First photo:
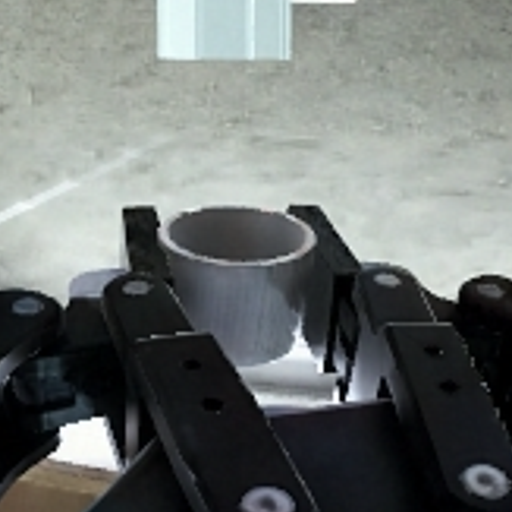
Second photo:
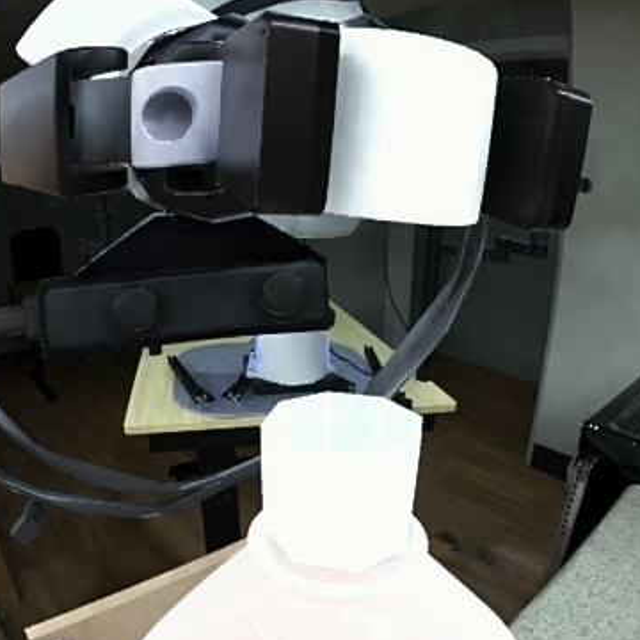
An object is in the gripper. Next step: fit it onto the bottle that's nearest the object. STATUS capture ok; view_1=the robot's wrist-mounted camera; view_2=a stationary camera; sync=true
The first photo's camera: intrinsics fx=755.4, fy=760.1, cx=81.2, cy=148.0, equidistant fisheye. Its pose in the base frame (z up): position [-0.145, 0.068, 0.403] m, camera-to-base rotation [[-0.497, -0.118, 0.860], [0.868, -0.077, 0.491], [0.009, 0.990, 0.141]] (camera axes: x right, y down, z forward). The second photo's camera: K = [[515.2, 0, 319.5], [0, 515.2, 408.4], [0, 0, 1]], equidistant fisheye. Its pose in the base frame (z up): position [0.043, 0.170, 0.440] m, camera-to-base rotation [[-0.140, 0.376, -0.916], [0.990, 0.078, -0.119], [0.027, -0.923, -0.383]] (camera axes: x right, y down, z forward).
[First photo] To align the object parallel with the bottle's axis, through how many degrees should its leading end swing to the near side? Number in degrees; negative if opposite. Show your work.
Leading end at (237, 231)
20 mm back along its center line: (230, 318)
If it were straight, that would be at (233, 325)
The difference has a component of 5.1 px to the far side
At about 1.72 px/mm, that's 5.1 / 1.72 = 3.0 mm
Its back end leans asin(3.0 / 20) = 9° that way, so its leading end points to the near side
Answer: -9

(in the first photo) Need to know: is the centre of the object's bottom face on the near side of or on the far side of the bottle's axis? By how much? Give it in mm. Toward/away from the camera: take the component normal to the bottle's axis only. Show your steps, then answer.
The first photo: leading end at (237, 231), bottle at (223, 58)
The second photo: leading end at (369, 205), bottle at (344, 421)
Let g be the gap along the axis, d the offset away from the first photo's camera, and s the offset to the right in the first photo
s ≈ 3.3 mm
In the first photo it looks 34.2 mm out along the axis: 1.0 g - 0.02 d = 34.2
In the second photo it looks 2.4 mm across the axis (right is positive): 0.6 d + 0.8 s = 2.4
Solving: g = 34.2 mm, d = -0.4 mm
Answer: near side, 0.4 mm

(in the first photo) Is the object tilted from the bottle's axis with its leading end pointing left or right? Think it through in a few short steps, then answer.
Leading end at (237, 231)
20 mm back along its center line: (230, 318)
If it were straight, that would be at (233, 325)
The difference has a component of 3.1 px left
At about 4.76 px/mm, that's 3.1 / 4.76 = 0.7 mm
Its back end leans asin(0.7 / 20) = 2° that way, so its leading end points right
Answer: right

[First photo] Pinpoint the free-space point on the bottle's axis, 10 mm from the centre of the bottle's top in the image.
(223, 109)

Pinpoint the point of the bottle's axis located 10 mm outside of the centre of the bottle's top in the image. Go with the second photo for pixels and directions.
(347, 362)

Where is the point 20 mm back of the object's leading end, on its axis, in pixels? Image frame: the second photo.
(383, 74)

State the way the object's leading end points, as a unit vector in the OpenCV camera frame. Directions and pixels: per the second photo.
[-0.08, 0.86, 0.51]

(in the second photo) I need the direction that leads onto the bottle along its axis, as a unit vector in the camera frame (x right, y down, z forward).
[-0.03, 0.92, 0.38]

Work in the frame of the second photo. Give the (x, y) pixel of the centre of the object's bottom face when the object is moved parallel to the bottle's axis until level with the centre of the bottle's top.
(359, 417)

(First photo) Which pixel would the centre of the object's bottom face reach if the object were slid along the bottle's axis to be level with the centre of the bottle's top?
(240, 58)

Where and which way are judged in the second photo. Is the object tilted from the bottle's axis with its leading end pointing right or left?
left

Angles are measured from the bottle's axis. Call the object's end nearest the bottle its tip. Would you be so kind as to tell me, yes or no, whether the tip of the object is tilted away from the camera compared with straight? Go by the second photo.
Yes

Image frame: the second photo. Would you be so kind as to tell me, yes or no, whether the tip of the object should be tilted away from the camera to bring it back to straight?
No
